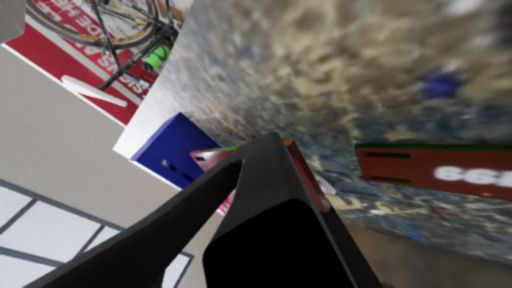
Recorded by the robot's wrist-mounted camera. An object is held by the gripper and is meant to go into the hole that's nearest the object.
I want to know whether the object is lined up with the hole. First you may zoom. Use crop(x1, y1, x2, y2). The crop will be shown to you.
crop(50, 0, 320, 270)
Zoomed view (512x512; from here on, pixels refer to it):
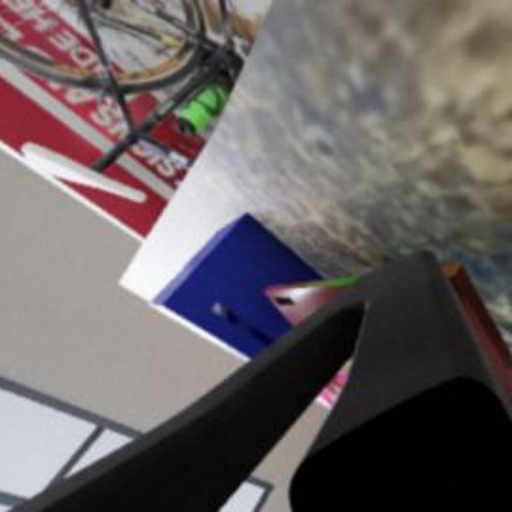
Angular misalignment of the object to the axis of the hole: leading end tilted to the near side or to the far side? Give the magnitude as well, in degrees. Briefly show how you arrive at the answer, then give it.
If it were straight, the object would be seen about 24° from end-on
It's seen about 23° from end-on
Its tail end leans 24 - 23 = 1° to the near side, so its leading end points to the far side
So: far side, 1°
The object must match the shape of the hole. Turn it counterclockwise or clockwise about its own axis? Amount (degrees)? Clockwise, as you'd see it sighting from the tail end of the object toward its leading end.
counterclockwise, 13°
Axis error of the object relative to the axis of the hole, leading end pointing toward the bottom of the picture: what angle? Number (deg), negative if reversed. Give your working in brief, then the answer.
Leading end at x=293, y=320
50 mm back along its center line: x=381, y=329
If it were straight, that would be at x=385, y=330
The difference has a component of 0.3 px toward the top of the picture
At about 4.43 px/mm, that's 0.3 / 4.43 = 0.1 mm
Its tail end leans asin(0.1 / 50) = 0° that way
So: 0
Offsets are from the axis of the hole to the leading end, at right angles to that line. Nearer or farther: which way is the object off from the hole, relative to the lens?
Farther
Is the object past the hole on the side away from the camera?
Yes
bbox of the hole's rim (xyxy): [211, 302, 275, 348]
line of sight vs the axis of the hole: 17°
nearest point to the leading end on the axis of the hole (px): x=276, y=332
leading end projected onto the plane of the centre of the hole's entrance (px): x=259, y=316
